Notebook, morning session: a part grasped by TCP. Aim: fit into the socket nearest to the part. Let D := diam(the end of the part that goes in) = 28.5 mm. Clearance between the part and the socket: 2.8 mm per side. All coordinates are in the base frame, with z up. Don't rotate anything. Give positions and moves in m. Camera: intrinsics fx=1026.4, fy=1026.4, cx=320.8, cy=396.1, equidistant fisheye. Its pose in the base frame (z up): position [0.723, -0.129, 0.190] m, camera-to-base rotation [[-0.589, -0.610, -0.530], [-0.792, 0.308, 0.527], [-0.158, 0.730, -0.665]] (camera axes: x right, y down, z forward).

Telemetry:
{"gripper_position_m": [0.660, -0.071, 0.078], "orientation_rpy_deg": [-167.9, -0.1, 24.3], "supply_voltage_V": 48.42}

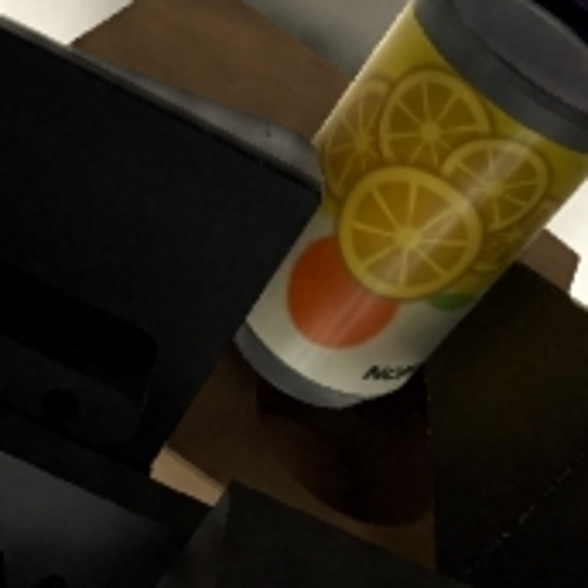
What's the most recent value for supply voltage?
48.42 V
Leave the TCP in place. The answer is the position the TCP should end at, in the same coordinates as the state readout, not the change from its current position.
[0.660, -0.071, 0.078]
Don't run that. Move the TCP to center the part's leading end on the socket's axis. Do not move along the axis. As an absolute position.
[0.647, -0.077, 0.080]
